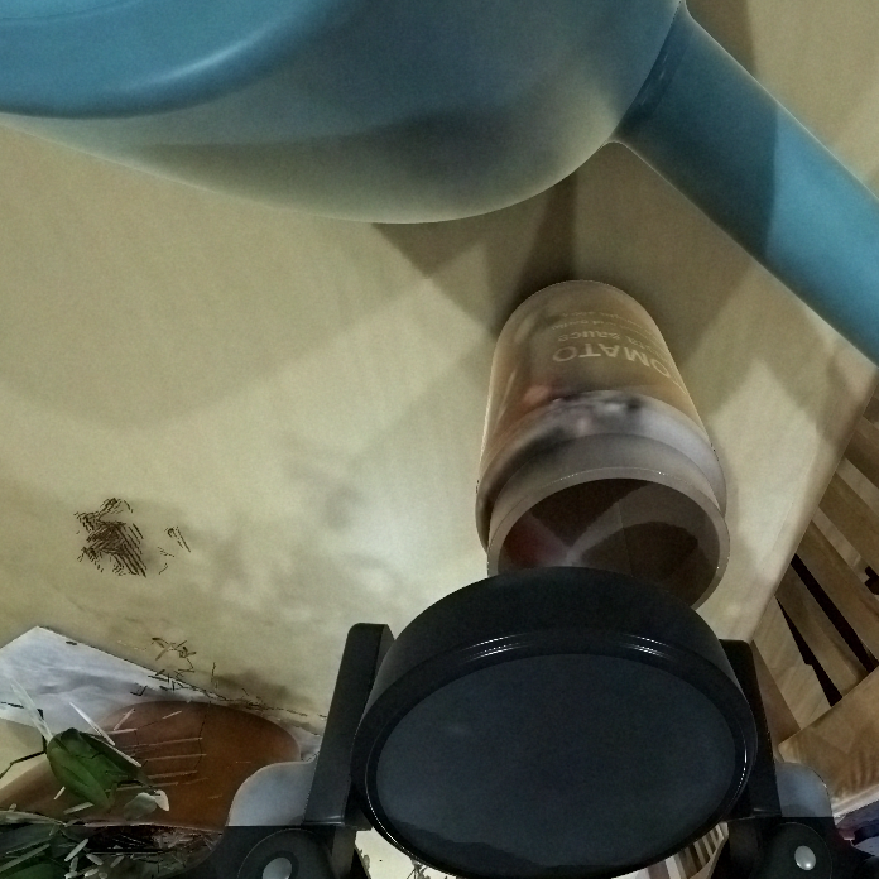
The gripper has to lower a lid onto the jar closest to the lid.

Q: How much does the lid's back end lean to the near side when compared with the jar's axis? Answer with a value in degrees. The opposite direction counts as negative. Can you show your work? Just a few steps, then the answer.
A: If it were straight, the lid would be seen about 61° from end-on
It's seen about 47° from end-on
Its back end leans 61 - 47 = 14° to the near side, so its leading end points to the far side
Final answer: 14

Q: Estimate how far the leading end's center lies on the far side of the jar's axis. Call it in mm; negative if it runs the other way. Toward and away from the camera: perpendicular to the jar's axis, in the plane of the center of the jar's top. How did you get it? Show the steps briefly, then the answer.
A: Leading end at (559, 716), jar at (610, 572)
Gap along the axis ≈ 42.8 mm
Pushed straight on, it lands at (553, 573)
Its miss has a component of 3.6 px to the near side
Scale that way ≈ 2.59 px/mm
Offset = 3.6 / 2.59 = 1.4 mm
Final answer: -1.4

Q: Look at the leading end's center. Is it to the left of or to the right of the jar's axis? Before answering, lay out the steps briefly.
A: Leading end at (559, 716), jar at (610, 572)
Gap along the axis ≈ 42.8 mm
Pushed straight on, it lands at (553, 573)
Its miss has a component of 56.7 px left
Scale that way ≈ 3.67 px/mm
Offset = 56.7 / 3.67 = 15.4 mm
Final answer: Left

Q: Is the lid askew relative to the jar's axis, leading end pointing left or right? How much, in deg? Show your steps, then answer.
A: Leading end at (559, 716)
10 mm back along its center line: (561, 754)
If it were straight, that would be at (561, 761)
The difference has a component of 1.3 px right
At about 5.08 px/mm, that's 1.3 / 5.08 = 0.3 mm
Its back end leans asin(0.3 / 10) = 2° that way, so its leading end points left
Final answer: 2° left

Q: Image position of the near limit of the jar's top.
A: (606, 467)

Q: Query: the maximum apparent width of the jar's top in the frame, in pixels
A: 246

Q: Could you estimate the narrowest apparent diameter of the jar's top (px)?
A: 174

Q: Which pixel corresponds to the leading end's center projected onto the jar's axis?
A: (631, 712)
